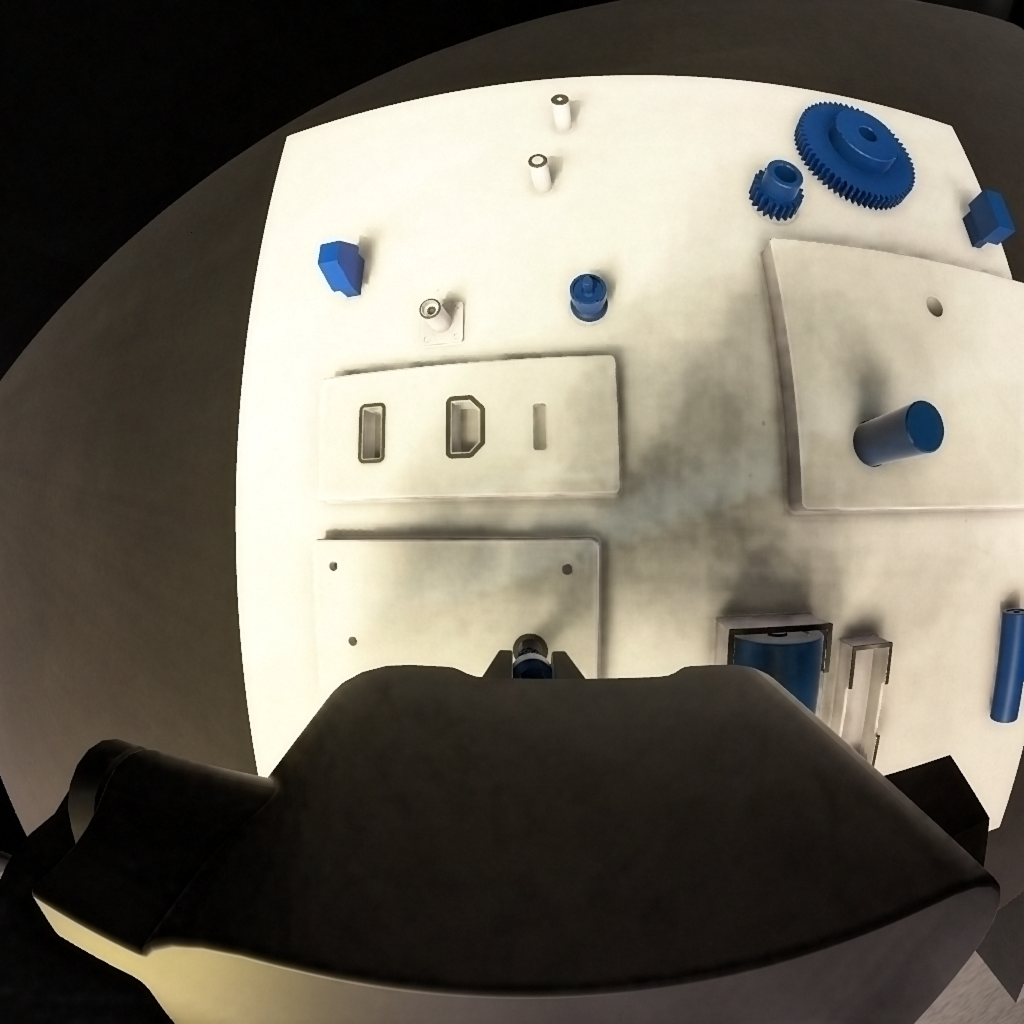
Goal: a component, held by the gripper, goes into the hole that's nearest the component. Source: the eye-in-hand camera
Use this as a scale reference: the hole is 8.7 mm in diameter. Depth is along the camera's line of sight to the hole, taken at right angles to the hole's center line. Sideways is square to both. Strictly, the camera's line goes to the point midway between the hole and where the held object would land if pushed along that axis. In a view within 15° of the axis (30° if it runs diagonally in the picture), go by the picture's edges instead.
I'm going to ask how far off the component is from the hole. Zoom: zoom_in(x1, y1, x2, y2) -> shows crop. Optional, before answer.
zoom_in(470, 620, 570, 720)
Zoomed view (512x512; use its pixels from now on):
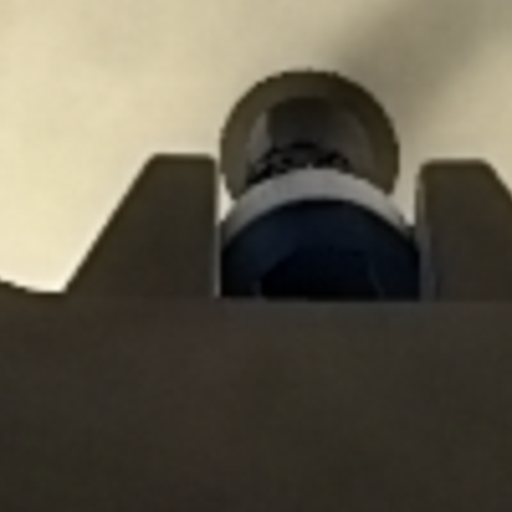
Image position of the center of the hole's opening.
(308, 157)
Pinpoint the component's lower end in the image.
(301, 196)
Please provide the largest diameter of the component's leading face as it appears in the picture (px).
122
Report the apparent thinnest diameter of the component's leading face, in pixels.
115
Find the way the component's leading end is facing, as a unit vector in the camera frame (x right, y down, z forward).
[0.00, 0.07, 1.00]
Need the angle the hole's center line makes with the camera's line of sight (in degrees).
16
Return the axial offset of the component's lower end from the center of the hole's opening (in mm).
4.7
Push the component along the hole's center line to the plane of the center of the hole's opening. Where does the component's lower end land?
(311, 179)
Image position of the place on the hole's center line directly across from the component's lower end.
(299, 174)
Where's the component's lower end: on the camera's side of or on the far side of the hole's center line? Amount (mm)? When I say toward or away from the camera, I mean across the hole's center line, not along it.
1.3 mm to the far side
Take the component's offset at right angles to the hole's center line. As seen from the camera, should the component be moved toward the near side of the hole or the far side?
near
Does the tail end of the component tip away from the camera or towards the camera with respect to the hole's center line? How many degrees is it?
7 deg towards
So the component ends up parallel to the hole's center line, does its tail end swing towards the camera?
No
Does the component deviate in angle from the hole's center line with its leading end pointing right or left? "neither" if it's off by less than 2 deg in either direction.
Left
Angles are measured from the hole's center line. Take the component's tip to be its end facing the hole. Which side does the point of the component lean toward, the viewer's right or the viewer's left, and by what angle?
The viewer's left, 8°
